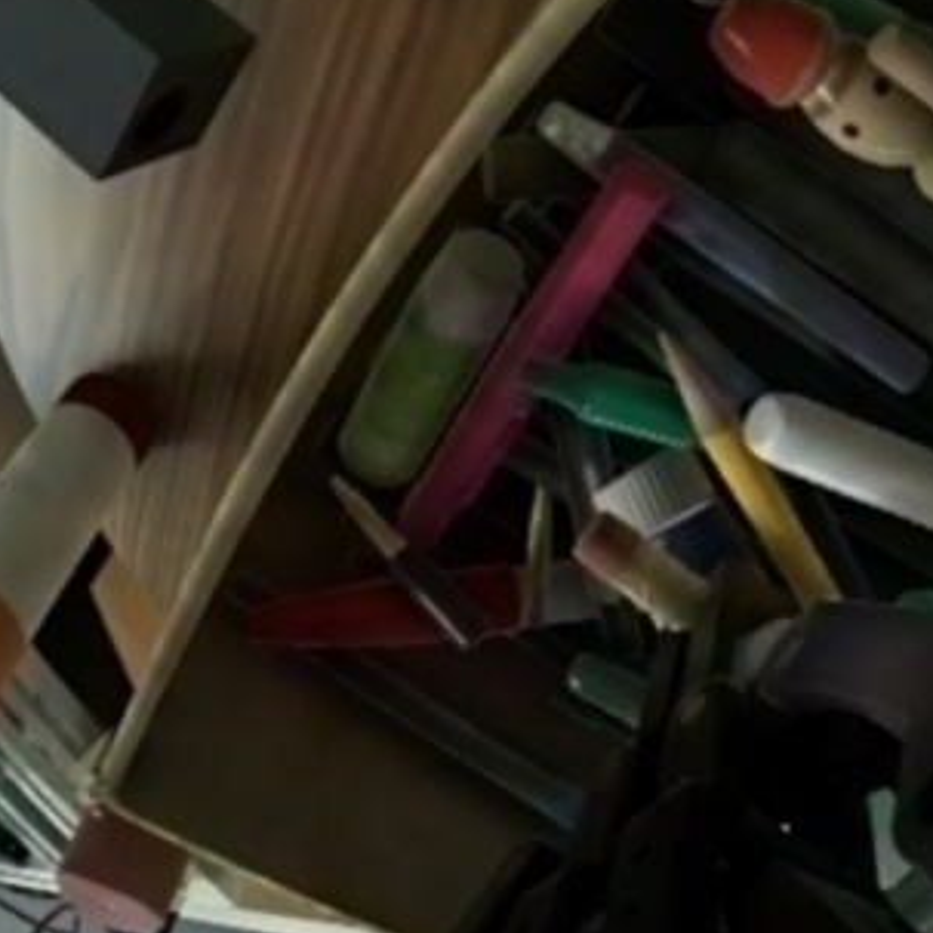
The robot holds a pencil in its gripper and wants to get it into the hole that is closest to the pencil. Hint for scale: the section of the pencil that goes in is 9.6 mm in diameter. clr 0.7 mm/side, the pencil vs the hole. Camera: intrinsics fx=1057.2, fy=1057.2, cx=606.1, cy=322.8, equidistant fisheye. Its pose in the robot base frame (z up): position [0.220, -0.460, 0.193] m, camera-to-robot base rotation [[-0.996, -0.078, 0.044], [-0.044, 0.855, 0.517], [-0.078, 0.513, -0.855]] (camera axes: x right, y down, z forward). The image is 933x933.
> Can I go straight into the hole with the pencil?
Not yet. Move the pencil 7 mm toward the top of the picture and 14 mm to the near side. Then slide it straight in.

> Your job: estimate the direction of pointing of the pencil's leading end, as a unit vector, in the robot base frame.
[0.82, -0.55, -0.18]

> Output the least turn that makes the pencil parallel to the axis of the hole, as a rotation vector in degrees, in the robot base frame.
[1, 1, 1]

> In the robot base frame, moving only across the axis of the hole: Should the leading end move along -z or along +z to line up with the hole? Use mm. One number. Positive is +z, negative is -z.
7

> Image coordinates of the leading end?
[588, 531]

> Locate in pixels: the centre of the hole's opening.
[159, 119]

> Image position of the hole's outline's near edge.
[149, 109]

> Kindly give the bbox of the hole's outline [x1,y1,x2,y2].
[134, 89, 184, 148]

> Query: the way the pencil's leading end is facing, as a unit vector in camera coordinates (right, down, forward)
[-0.78, -0.62, -0.09]

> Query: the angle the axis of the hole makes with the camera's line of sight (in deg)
67.9°

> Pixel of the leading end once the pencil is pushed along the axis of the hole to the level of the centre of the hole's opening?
[153, 176]

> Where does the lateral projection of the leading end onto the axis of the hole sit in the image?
[631, 503]
